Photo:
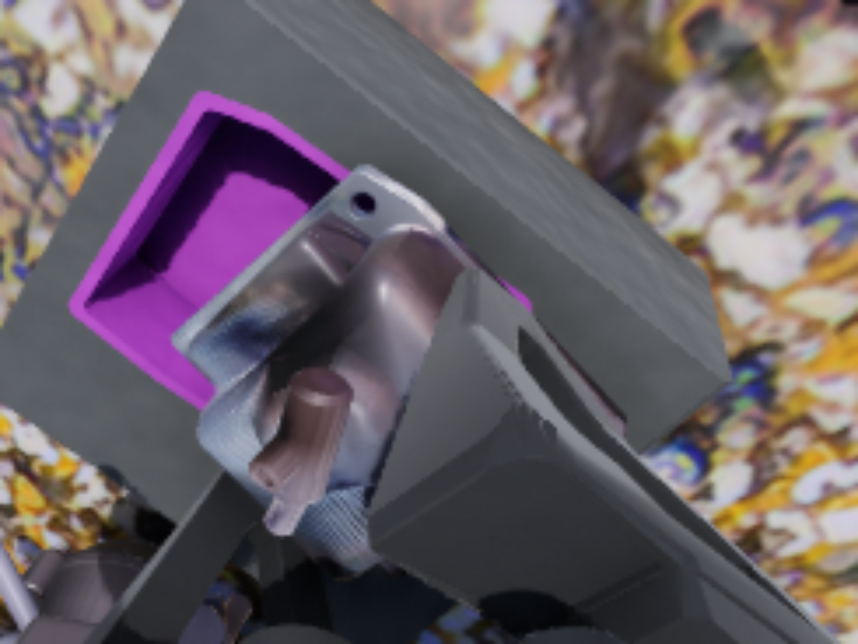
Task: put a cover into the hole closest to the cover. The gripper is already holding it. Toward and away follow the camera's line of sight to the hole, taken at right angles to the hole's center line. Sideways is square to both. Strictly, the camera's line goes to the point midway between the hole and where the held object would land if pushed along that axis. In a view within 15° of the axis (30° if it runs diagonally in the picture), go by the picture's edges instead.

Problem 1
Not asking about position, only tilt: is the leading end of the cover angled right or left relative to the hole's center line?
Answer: right
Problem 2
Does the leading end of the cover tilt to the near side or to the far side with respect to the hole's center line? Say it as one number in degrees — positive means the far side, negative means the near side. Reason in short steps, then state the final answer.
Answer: If it were straight, the cover would be seen about 32° from end-on
It's seen about 29° from end-on
Its tail end leans 32 - 29 = 3° to the near side, so its leading end points to the far side
Answer: 3
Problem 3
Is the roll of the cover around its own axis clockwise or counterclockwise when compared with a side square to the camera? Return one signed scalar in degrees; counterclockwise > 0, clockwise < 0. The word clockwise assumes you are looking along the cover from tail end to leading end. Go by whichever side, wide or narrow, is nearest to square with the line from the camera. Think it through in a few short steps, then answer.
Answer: Across its leading end, its midline runs from x=274, y=243 to x=508, y=503
Square to the camera, that would run from x=237, y=298 to x=556, y=458
So it's rolled about 24° clockwise
Answer: -24
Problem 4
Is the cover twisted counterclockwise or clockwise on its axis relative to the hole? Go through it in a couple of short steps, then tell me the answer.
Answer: Across its leading end, its midline runs from x=274, y=243 to x=508, y=503
Matched to the hole, that would run from x=255, y=264 to x=530, y=487
So it's rolled about 10° clockwise
Answer: clockwise
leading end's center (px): x=394, y=377
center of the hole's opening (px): x=288, y=313
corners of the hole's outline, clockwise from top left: x=223, y=79, x=524, y=313, x=339, y=499, x=78, y=313
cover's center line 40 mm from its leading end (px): x=337, y=490
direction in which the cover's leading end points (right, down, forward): [0.29, -0.45, 0.84]
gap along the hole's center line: 9.1 mm
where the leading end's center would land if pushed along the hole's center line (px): x=402, y=354
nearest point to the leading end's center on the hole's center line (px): x=275, y=334
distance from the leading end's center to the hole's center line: 24.0 mm
